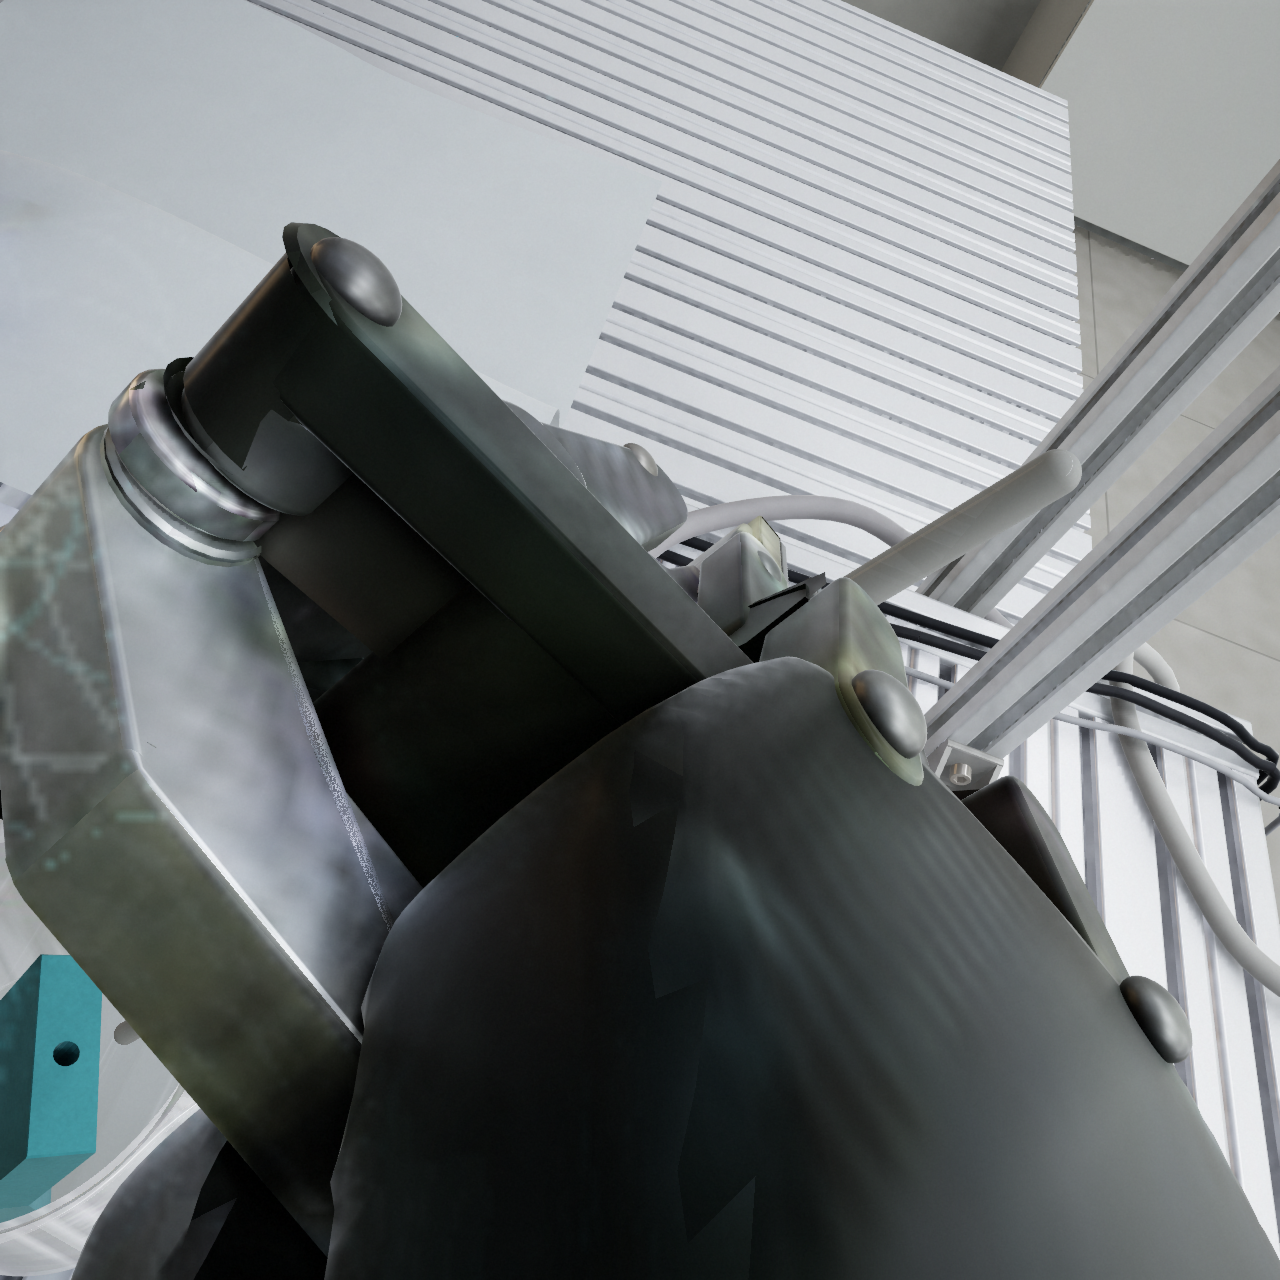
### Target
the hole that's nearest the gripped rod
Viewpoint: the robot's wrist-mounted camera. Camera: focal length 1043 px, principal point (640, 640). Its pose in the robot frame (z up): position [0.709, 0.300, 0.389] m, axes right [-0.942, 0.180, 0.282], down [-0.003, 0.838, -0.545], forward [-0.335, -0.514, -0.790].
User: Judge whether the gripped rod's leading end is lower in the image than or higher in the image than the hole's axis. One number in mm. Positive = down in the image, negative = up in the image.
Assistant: 1.9
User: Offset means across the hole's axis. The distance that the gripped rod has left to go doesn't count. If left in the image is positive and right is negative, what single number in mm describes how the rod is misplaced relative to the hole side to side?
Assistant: -5.8 mm
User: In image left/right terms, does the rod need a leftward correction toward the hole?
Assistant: Yes
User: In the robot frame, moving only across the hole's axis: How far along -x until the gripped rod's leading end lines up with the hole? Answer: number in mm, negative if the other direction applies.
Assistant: -4.6
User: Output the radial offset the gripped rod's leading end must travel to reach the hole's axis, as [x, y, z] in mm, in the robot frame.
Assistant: [4.6, -3.6, 1.9]
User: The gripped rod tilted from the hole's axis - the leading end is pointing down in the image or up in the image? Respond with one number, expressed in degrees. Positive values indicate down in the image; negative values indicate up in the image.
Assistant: -4
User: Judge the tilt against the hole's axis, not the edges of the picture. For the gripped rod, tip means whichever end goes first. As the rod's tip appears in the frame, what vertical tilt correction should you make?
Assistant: Tip tilted down
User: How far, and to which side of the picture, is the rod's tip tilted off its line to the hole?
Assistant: 4° to the left
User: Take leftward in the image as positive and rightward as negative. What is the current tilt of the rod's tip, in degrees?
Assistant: 4°
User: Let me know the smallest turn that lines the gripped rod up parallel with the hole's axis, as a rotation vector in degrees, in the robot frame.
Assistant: [5, 3, 2]
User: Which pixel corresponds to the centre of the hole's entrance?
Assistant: (66, 1053)
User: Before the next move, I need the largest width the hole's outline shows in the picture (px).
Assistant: 27 px
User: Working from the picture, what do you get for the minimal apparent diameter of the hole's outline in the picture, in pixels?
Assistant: 24 px
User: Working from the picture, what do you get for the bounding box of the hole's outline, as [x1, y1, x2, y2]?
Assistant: [53, 1041, 79, 1066]
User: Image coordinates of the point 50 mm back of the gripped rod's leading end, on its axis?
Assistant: (220, 976)
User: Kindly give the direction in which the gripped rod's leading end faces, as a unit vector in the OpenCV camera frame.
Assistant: [-0.70, 0.47, 0.54]
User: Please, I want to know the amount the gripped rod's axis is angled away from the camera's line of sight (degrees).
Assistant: 25°
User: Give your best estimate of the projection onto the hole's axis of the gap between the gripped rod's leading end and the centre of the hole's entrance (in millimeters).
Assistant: 22.8 mm
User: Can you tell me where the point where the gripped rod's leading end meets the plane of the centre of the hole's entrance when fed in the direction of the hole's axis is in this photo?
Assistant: (86, 1067)
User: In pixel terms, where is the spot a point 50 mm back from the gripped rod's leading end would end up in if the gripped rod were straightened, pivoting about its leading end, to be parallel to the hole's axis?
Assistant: (210, 954)
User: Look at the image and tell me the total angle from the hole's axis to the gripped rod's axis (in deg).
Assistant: 6°
